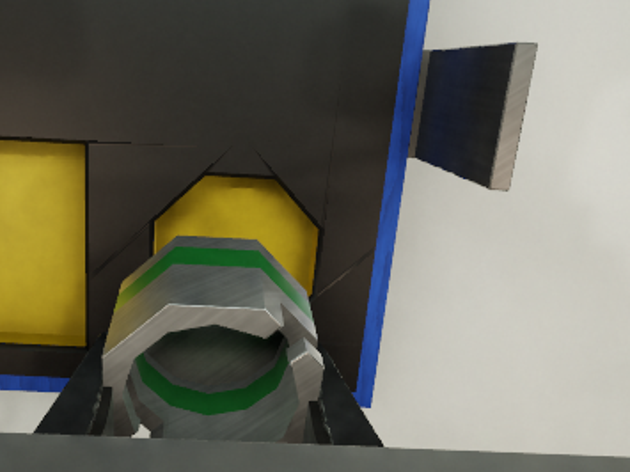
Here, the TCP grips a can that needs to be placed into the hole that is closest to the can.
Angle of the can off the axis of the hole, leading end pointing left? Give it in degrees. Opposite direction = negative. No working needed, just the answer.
-1

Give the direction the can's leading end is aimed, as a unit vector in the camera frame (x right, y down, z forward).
[0.02, -0.49, 0.87]

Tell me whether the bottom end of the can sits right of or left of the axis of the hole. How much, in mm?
6.2 mm left

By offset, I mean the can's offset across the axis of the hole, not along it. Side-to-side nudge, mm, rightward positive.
6.2 mm

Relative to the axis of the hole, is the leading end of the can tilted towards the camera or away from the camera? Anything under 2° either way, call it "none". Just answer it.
towards

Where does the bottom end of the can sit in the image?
x=212, y=318

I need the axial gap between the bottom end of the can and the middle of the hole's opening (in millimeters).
27.0

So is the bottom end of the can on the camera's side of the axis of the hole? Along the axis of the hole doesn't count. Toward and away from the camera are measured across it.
no

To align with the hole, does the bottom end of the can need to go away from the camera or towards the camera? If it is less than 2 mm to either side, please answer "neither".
towards

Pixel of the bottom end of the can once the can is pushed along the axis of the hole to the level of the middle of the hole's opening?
x=212, y=283

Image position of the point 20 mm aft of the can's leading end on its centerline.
x=211, y=369

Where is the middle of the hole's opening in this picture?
x=233, y=260

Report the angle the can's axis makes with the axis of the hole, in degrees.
11
